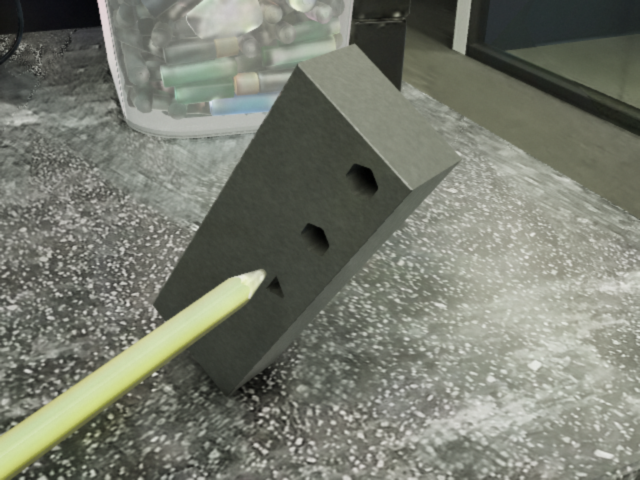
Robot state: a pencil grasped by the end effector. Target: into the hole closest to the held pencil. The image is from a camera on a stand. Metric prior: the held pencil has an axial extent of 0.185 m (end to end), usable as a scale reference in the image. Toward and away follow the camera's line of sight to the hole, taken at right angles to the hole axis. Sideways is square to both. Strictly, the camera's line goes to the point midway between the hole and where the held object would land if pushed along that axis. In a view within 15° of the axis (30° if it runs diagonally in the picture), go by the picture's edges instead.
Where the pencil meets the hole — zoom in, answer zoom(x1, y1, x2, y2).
zoom(170, 160, 360, 350)
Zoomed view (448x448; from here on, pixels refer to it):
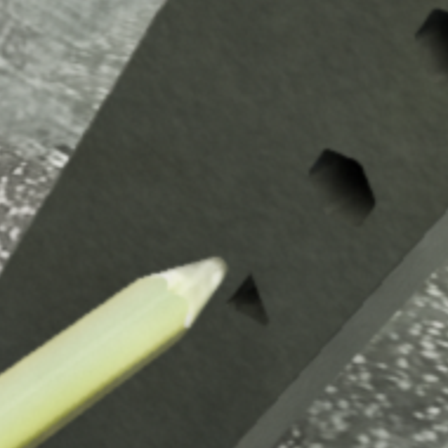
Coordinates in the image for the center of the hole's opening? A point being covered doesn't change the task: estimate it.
(341,188)
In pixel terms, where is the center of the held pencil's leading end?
(221,264)
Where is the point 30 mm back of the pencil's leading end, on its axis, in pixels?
(39,395)
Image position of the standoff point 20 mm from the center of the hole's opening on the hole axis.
(232,254)
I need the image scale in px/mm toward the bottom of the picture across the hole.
8.3
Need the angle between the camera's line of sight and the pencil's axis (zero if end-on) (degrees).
50°
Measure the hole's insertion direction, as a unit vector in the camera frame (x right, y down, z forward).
[0.62, -0.38, 0.69]
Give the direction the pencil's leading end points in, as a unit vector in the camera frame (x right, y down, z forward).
[0.57, -0.42, 0.70]
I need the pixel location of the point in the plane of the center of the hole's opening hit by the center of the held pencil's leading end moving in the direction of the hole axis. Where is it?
(333,196)
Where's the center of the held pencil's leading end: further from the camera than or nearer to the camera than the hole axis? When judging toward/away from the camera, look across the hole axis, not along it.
further
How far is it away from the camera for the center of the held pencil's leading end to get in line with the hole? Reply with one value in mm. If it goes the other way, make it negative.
-2
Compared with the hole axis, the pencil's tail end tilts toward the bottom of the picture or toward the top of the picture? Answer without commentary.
down
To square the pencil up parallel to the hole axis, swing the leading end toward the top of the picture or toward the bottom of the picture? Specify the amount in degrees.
down, 3°
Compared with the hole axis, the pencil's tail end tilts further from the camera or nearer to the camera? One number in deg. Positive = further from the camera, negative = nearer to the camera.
-1
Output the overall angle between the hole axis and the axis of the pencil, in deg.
4°
